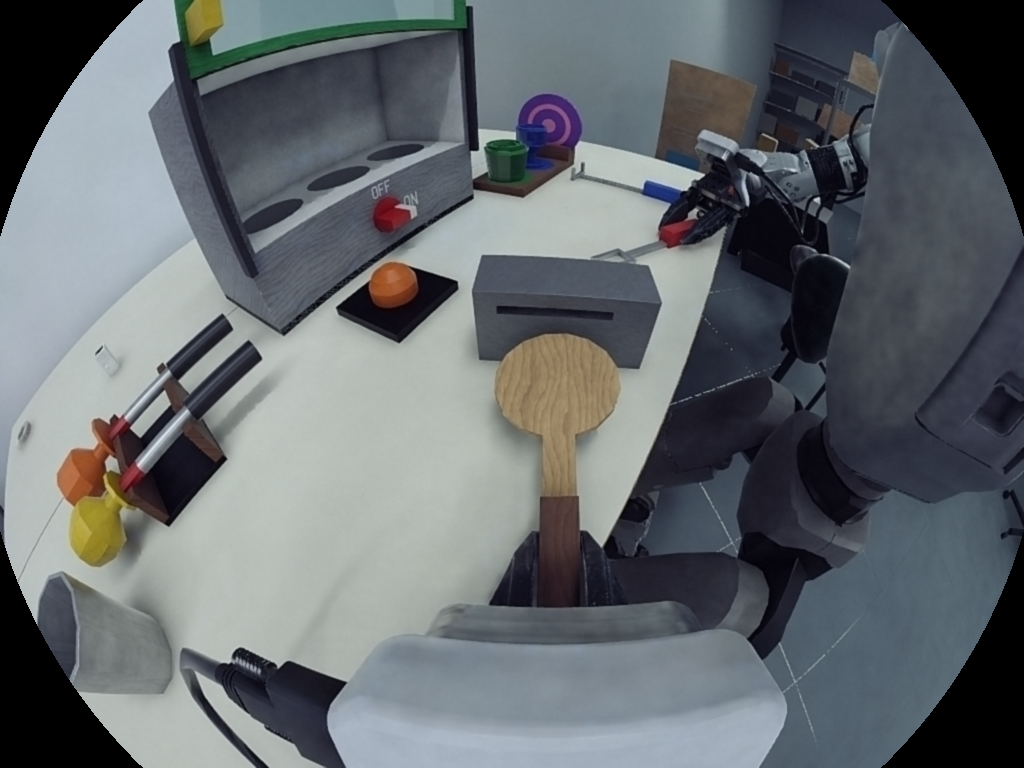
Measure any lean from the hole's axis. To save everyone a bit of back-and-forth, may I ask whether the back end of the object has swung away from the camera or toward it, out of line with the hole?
Away
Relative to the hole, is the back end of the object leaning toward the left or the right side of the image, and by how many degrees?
Toward the right side, 1.6 degrees
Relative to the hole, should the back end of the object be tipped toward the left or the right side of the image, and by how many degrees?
Toward the left side, 1.6 degrees
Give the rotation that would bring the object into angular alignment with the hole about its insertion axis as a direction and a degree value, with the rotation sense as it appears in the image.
clockwise 5.7 deg
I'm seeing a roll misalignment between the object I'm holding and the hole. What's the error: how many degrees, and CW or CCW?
5.7° CCW
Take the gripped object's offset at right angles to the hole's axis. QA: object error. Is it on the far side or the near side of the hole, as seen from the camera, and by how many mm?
Far side, 11.8 mm
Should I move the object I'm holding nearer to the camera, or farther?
I should move it nearer.
